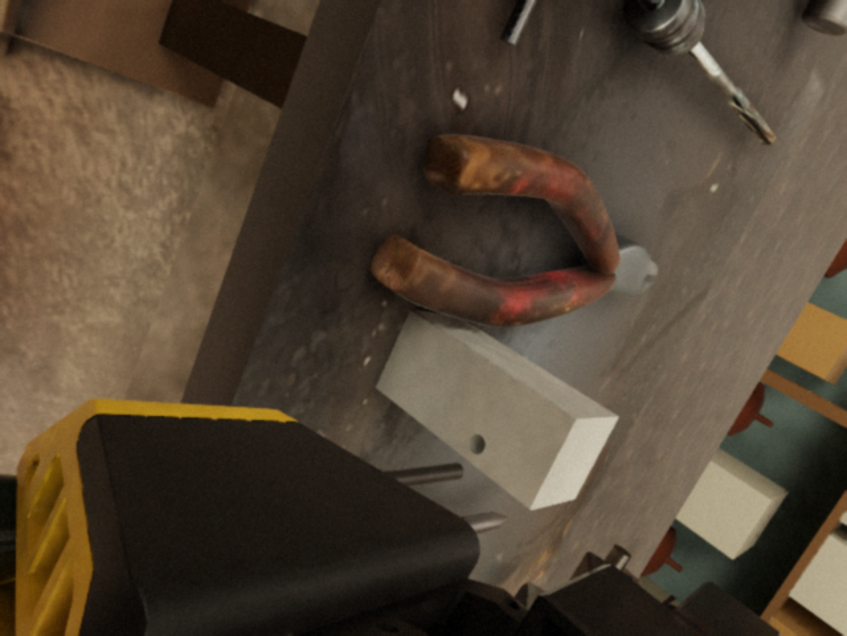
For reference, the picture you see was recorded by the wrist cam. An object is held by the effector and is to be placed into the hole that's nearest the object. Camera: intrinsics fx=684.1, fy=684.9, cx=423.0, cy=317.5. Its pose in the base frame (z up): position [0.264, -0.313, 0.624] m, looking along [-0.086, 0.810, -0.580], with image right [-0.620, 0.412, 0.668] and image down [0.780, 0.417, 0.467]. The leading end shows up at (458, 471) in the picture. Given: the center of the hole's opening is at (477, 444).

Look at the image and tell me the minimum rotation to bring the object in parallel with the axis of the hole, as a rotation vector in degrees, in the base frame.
[-1, 0, 1]
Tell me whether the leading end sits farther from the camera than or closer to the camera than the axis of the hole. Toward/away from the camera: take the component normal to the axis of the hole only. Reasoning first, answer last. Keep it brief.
Leading end at (458, 471), hole at (477, 444)
Gap along the axis ≈ 14.5 mm
Pushed straight in, it lands at (485, 467)
Its miss has a component of 5.0 px closer to the camera
Scale that way ≈ 2.67 px/mm
Offset = 5.0 / 2.67 = 1.9 mm
=> closer
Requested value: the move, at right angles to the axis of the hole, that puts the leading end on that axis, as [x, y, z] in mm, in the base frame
[-4.0, -1.6, -6.1]
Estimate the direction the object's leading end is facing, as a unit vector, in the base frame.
[-0.36, 0.93, 0.02]
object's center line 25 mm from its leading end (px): (403, 476)
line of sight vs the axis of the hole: 34°
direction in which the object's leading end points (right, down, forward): [0.62, 0.12, 0.78]
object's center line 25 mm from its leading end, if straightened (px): (404, 478)
